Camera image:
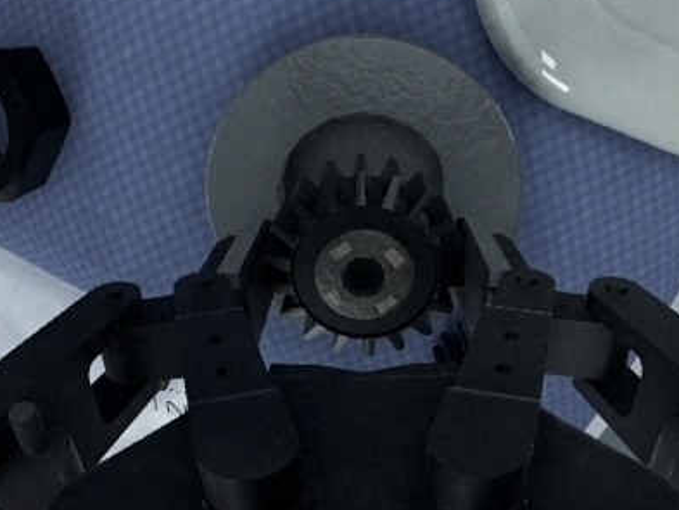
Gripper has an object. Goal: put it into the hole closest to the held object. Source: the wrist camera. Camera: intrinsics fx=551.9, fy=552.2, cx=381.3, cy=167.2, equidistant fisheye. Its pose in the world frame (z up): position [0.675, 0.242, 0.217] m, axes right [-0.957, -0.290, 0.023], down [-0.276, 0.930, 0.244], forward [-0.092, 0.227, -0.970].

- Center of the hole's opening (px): (363, 199)
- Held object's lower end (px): (364, 242)
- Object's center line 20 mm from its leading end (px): (364, 272)
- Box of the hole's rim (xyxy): [277, 112, 449, 278]
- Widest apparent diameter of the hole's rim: 172 px
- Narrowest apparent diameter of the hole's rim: 164 px
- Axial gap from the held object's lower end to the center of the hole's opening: 1.81 cm
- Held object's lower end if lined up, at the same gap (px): (362, 218)
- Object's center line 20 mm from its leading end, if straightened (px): (364, 272)
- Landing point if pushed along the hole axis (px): (365, 221)
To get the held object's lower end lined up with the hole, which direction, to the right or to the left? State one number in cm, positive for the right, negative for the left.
-0.07
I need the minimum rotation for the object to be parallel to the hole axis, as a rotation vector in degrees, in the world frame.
[0, 0, 0]
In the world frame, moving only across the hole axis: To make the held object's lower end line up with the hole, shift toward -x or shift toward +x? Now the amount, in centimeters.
+x, 0.26 cm
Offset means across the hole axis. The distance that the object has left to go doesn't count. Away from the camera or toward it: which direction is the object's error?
Away from the camera.
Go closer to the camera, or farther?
Closer.
